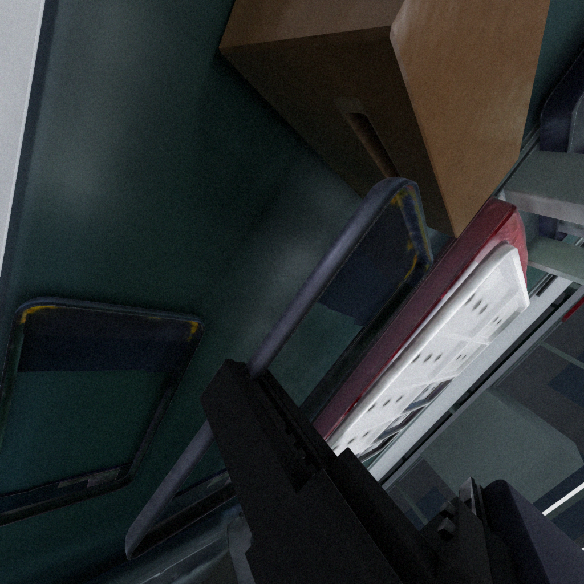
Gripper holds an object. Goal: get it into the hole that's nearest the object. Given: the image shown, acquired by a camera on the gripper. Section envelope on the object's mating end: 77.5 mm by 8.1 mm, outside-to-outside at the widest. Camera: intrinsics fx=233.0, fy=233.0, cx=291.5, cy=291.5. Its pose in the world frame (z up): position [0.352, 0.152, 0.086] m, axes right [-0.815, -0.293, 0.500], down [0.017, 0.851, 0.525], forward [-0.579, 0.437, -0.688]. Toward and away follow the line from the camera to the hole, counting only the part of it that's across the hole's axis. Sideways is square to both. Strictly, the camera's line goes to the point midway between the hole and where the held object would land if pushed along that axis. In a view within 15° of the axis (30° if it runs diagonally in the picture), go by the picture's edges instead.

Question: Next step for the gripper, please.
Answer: Tilt the object's rear end 3° right and 7° away from the camera, pivoting on its leading end. Shift the object 18 mm left and 3 mm away from the camera. Then slide it straight in.

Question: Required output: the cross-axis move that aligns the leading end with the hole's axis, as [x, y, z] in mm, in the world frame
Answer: [7.5, -1.9, -17.1]

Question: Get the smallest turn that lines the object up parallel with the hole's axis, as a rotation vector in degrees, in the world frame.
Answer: [-1, 0, 8]

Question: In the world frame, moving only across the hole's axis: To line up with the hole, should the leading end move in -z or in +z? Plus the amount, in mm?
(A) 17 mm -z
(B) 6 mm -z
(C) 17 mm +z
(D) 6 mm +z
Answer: A

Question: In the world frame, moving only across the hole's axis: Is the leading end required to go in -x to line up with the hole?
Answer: no

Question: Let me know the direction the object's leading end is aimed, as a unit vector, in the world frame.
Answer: [-0.38, -0.93, -0.02]

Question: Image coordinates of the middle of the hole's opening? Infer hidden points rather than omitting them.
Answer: (394, 180)

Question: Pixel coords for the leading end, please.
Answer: (419, 227)

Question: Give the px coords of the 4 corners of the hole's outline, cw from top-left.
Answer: (341, 110), (365, 114), (424, 218), (408, 212)

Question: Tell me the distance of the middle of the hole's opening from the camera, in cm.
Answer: 11.3 cm

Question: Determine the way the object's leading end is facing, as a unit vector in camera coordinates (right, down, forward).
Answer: [0.57, -0.81, -0.17]

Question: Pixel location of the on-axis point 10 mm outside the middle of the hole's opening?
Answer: (380, 203)

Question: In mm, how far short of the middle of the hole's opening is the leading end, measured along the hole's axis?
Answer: 12 mm

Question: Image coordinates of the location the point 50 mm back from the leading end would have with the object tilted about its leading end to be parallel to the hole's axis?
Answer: (349, 328)

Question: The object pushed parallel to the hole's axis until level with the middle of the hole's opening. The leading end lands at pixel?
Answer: (439, 199)

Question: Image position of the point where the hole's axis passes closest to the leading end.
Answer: (377, 207)
